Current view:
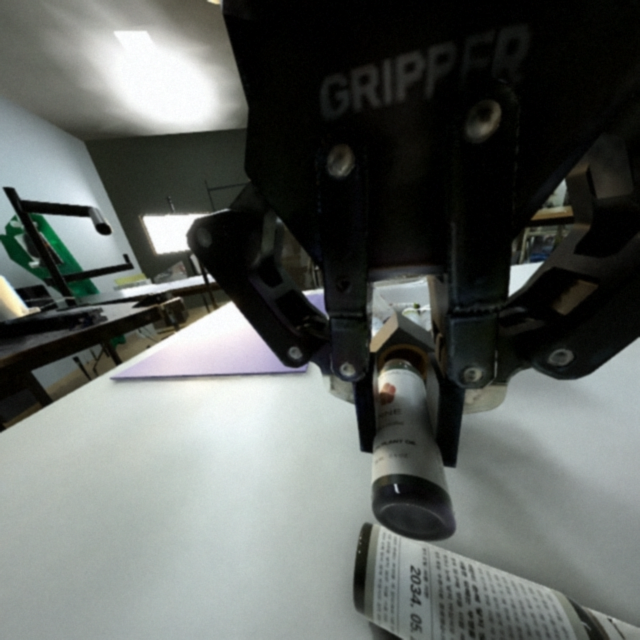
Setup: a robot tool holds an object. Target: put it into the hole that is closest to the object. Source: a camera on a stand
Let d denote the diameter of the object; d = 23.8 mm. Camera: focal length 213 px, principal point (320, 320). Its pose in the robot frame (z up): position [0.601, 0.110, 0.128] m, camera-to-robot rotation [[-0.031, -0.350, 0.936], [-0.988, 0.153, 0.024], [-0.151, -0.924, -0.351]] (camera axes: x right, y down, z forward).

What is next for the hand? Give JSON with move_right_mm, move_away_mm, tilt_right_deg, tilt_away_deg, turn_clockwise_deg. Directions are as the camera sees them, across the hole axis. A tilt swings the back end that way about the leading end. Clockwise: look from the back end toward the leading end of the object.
{"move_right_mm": 3.5, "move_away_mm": 2.6, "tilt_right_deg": 1, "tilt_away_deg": -4, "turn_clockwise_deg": 0}

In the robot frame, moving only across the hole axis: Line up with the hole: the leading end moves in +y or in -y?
-y

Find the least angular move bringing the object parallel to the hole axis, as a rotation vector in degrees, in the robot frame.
[1, 3, 0]

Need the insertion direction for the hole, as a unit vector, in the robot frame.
[0.96, -0.30, 0.00]

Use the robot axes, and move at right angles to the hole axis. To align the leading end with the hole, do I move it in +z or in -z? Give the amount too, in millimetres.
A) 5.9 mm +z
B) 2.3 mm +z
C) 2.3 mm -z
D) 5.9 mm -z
C

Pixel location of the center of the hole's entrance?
(403, 366)

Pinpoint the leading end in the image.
(397, 370)

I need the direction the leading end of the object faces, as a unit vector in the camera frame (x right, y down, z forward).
[0.26, -0.44, 0.86]

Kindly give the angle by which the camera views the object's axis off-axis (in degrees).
39°

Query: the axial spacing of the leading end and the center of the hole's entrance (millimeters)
7.6 mm

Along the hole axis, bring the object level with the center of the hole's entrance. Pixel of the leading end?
(397, 362)

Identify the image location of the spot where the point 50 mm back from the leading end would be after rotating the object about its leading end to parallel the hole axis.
(406, 449)
